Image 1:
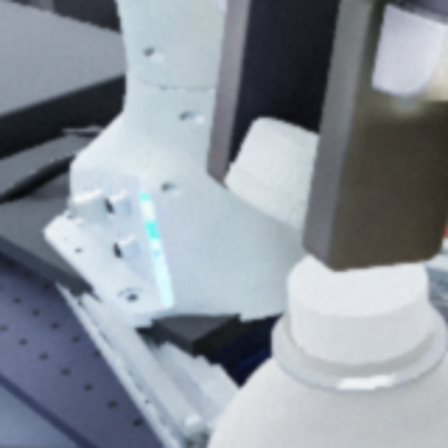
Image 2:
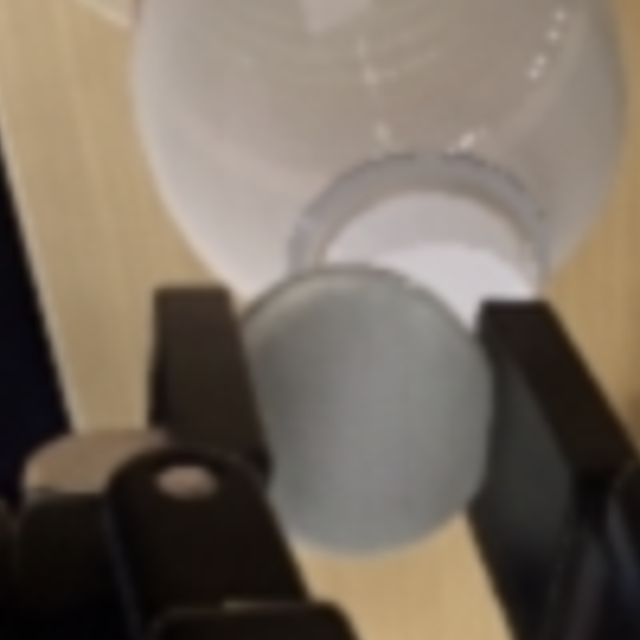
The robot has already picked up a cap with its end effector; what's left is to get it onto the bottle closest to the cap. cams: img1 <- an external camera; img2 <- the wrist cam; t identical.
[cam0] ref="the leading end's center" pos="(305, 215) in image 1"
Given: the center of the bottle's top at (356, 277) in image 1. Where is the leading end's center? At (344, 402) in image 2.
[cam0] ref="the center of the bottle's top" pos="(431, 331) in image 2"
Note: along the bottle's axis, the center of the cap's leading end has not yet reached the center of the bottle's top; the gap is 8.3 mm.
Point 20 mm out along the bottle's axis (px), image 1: (351, 161)
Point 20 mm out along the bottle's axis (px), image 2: (456, 462)
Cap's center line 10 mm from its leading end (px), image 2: (361, 419)
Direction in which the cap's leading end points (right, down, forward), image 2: [-0.04, -0.08, 1.00]
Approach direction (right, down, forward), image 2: [0.02, -0.58, 0.81]
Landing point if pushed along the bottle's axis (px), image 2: (337, 350)
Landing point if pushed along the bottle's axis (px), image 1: (309, 260)

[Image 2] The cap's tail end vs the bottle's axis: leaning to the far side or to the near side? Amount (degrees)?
30 deg to the near side

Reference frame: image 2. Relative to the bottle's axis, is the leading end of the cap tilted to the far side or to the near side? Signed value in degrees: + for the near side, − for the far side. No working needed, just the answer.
-30

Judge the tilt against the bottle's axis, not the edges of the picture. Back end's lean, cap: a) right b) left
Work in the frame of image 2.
a

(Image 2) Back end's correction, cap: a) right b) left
b

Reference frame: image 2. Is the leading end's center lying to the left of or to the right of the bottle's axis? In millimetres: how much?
9.9 mm left

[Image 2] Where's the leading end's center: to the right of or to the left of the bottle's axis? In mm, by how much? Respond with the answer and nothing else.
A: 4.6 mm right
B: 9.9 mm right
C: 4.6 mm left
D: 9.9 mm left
D
